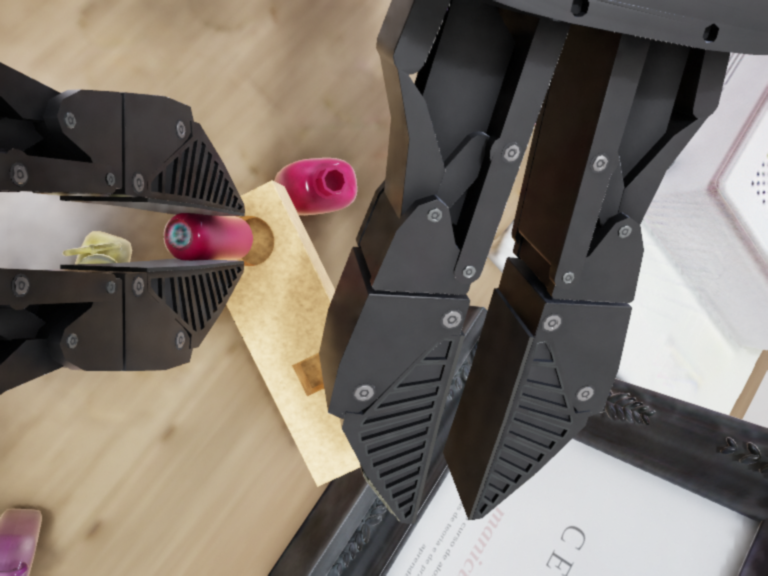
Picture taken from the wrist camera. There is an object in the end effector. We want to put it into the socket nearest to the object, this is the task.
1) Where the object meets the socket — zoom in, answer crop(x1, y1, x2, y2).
crop(140, 150, 300, 310)
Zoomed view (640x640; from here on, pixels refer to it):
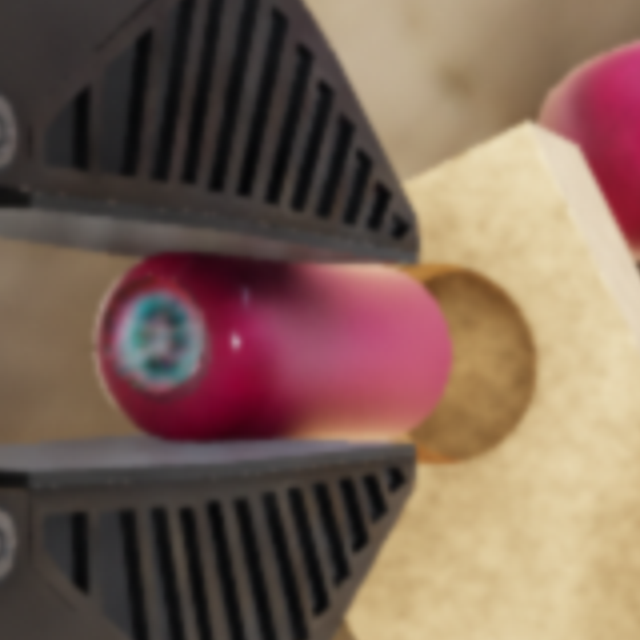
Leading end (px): (375, 352)
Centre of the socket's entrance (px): (437, 364)
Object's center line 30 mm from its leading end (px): (204, 347)
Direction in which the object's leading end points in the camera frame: [0.25, -0.07, 0.97]
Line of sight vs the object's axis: 29.6 degrees
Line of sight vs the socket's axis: 15.4 degrees
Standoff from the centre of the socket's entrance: 5.4 mm
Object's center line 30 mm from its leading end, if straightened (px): (274, 348)
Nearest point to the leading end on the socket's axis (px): (423, 364)
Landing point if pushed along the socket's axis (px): (390, 353)

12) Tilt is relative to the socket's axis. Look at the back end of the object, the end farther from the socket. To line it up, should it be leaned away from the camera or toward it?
Toward it

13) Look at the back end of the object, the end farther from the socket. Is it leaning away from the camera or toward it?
Away

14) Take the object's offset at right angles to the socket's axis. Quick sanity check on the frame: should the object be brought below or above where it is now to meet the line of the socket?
Below

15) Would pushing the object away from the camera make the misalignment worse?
Yes
